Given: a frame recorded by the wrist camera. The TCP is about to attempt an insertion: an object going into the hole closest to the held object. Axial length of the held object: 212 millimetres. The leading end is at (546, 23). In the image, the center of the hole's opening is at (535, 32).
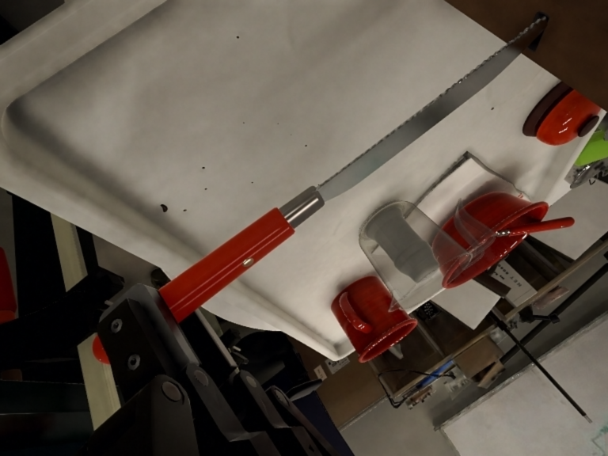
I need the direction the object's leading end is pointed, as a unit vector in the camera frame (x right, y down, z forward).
[0.80, -0.60, 0.00]
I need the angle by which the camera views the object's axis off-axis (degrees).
47 degrees
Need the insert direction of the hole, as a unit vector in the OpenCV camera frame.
[0.80, -0.60, -0.06]
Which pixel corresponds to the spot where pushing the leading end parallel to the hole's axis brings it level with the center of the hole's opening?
(555, 16)
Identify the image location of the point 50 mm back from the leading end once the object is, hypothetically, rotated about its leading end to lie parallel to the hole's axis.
(439, 103)
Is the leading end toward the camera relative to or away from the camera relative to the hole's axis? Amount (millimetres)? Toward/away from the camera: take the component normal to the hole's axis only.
toward, 12 mm
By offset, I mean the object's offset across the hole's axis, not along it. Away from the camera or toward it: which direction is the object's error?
Toward the camera.
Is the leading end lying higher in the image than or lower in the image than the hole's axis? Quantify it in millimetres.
0 mm
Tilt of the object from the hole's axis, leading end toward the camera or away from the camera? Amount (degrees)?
away, 4 degrees
